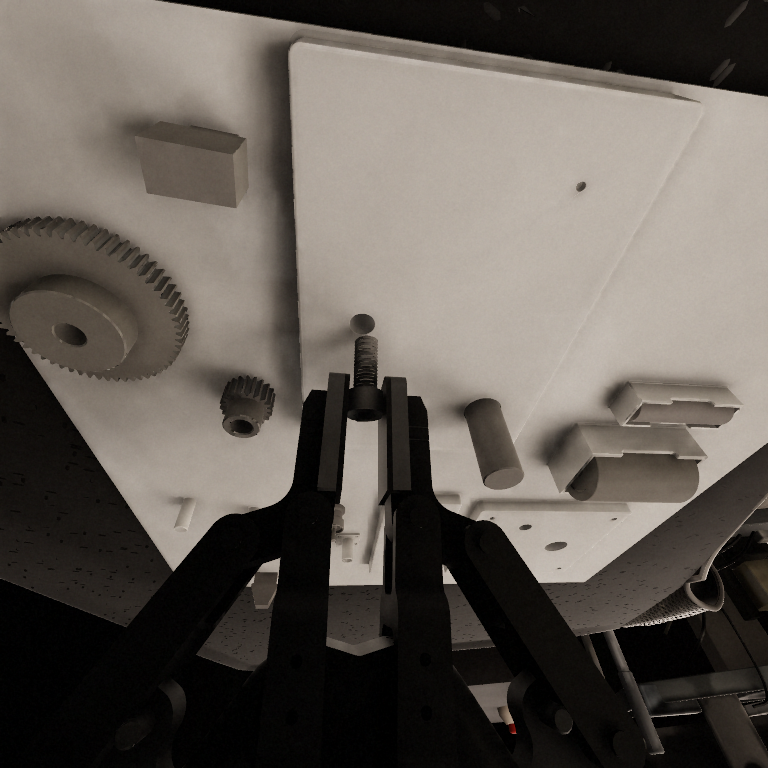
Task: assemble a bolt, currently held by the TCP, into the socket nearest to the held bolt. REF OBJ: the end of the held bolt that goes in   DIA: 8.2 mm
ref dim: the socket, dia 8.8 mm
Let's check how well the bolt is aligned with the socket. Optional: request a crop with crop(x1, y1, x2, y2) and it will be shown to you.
crop(270, 280, 430, 440)
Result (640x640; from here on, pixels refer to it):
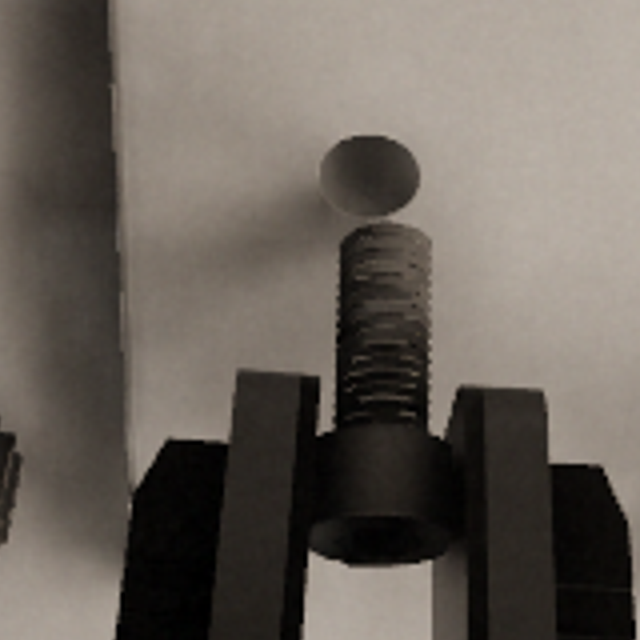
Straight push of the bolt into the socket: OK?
No. Swing the bolt's back end 2.6° right and 21.5° towards the camera, pivoting on its leading end. Shift the bolt 1.4 mm left and 3.2 mm towards the camera. Then slide it straight in.
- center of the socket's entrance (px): (368, 178)
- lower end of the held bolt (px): (385, 244)
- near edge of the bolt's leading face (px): (384, 220)
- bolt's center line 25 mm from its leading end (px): (379, 506)
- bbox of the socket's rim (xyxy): [319, 136, 417, 217]
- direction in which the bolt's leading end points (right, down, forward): [0.00, -0.91, 0.41]
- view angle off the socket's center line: 35.6°
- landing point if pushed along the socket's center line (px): (384, 206)
